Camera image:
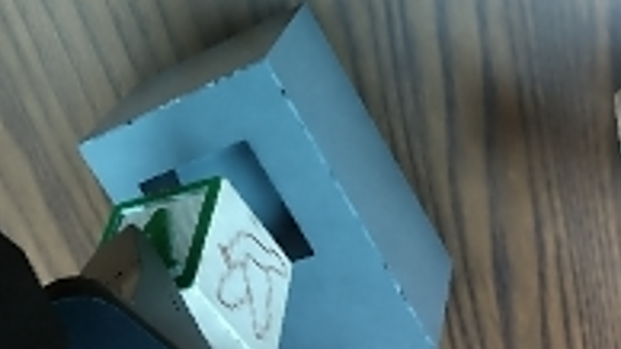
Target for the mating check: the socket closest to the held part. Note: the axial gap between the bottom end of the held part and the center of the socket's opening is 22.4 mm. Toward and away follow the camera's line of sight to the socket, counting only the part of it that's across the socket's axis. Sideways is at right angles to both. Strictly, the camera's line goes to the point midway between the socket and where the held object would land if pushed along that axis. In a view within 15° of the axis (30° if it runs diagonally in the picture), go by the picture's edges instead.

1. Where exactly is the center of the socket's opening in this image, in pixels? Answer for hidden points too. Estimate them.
(224, 218)

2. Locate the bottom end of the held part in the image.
(203, 233)

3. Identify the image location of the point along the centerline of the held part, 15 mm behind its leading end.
(188, 286)

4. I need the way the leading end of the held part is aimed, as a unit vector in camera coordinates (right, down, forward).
[0.25, -0.66, 0.71]

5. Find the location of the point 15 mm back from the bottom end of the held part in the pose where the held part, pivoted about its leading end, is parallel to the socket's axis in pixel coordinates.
(180, 270)

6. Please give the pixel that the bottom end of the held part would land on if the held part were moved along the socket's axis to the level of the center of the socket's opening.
(232, 184)

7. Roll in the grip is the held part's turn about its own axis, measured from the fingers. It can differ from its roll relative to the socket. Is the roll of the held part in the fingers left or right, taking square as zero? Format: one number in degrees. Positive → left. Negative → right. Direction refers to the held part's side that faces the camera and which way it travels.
-11

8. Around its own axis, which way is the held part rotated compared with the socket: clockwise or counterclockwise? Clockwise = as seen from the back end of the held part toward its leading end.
clockwise

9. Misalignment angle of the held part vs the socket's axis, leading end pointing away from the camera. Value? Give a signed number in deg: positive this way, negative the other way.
-13

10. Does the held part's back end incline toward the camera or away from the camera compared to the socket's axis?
away

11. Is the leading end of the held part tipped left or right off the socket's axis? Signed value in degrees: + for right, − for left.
-12

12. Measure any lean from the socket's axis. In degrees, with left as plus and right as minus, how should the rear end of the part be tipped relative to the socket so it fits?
+12°

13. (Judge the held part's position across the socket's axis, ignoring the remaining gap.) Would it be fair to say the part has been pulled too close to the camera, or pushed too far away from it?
pulled

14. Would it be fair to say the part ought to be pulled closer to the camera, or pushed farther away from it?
pushed

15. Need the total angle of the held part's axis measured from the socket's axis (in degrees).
17°
